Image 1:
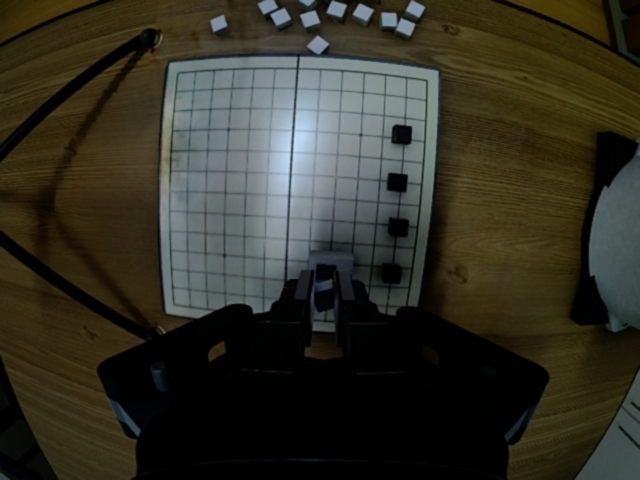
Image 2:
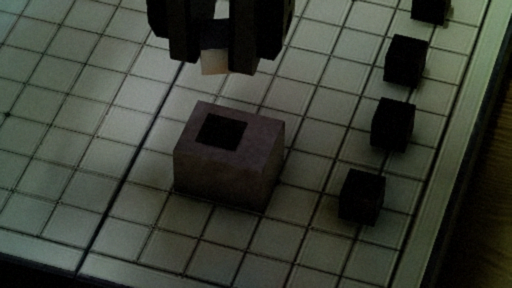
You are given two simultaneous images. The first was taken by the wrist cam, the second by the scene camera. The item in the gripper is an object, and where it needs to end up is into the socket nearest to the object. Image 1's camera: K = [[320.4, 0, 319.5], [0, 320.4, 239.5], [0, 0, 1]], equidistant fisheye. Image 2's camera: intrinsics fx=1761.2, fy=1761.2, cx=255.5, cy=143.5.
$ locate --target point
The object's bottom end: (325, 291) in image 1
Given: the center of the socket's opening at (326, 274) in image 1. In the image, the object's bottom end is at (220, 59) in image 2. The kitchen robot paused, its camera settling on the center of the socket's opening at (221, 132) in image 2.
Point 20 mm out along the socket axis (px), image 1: (325, 285)
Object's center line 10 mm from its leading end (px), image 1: (325, 300)
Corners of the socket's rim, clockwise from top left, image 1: (316, 263), (336, 265), (335, 284), (315, 282)
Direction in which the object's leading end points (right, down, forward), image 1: [0.01, -0.28, 0.96]
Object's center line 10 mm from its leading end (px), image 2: (220, 35)
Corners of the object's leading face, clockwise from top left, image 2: (198, 45), (239, 43), (242, 73), (201, 75)
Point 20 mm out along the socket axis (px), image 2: (221, 82)
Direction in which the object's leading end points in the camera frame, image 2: [-0.01, 0.62, 0.79]
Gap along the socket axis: 29 mm
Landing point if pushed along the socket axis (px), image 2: (220, 132)
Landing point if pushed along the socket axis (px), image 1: (325, 274)
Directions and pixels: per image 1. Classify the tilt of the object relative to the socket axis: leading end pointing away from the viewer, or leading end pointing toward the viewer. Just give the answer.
Toward
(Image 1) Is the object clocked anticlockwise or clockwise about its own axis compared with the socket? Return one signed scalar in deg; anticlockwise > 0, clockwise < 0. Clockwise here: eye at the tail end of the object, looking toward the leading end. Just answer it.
23.2
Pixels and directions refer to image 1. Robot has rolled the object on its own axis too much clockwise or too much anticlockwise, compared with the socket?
anticlockwise
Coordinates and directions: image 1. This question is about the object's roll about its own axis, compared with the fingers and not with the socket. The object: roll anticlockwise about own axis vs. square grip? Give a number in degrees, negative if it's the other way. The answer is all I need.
20.1
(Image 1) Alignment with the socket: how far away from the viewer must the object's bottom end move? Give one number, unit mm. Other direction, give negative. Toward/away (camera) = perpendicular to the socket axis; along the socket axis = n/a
0
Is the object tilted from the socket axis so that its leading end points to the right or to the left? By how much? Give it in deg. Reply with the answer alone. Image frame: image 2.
0.4° right
